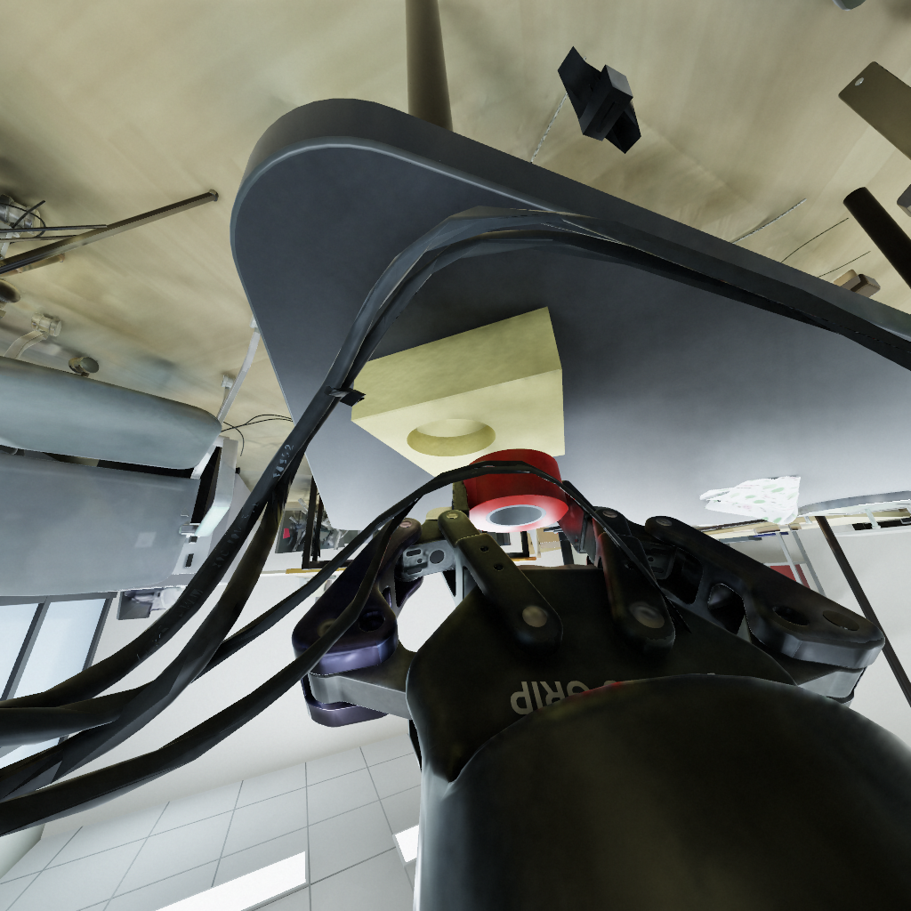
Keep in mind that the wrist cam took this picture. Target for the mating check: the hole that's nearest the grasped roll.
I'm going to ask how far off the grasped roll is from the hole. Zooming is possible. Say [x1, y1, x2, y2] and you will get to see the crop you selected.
[340, 270, 670, 600]
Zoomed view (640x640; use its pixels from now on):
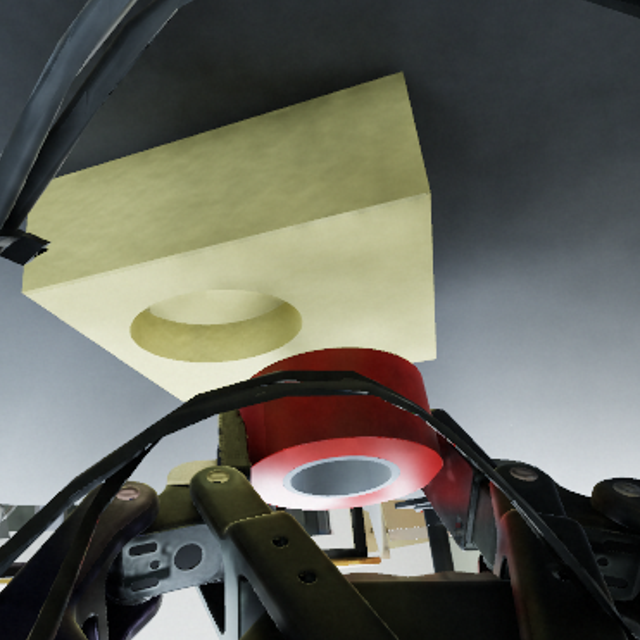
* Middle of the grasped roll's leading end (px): [328, 396]
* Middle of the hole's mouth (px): [216, 331]
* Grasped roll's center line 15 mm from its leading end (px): [335, 445]
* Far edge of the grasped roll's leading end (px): [326, 434]
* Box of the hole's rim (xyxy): [129, 290, 302, 362]
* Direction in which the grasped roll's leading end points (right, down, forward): [-0.03, -0.85, 0.53]
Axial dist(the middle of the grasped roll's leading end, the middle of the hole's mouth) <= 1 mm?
No
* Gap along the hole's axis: 24.9 mm
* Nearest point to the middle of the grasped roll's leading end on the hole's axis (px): [221, 409]
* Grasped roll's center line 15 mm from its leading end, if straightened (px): [335, 448]
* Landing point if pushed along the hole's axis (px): [318, 317]
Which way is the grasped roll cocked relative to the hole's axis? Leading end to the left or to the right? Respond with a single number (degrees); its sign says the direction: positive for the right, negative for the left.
0.6
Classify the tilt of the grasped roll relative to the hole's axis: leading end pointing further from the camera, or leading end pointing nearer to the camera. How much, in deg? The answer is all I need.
10.7° further
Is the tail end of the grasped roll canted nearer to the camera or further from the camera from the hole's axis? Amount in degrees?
10.7° nearer
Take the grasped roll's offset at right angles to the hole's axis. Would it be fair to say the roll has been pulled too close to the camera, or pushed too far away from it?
pulled
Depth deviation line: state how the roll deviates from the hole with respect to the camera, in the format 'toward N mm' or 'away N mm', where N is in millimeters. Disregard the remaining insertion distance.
toward 2.7 mm
